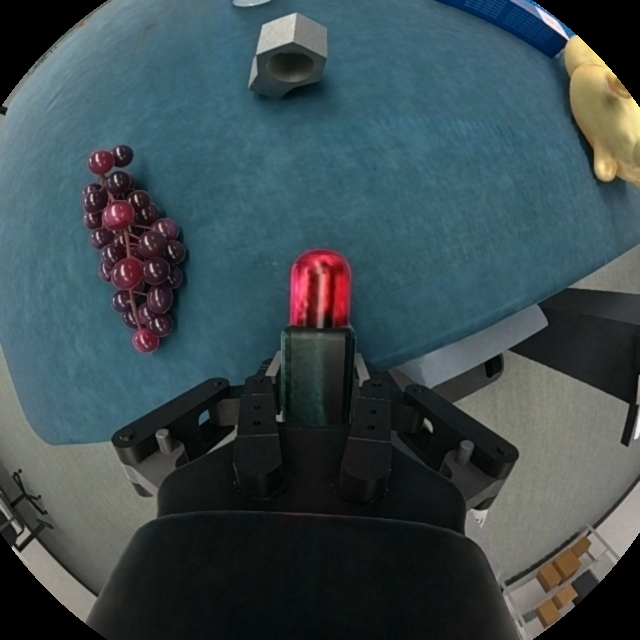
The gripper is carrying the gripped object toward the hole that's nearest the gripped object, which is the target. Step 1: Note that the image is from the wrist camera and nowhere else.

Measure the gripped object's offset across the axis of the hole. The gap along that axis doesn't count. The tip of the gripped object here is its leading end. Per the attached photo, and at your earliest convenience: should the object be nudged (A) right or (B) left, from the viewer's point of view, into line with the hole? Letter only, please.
B
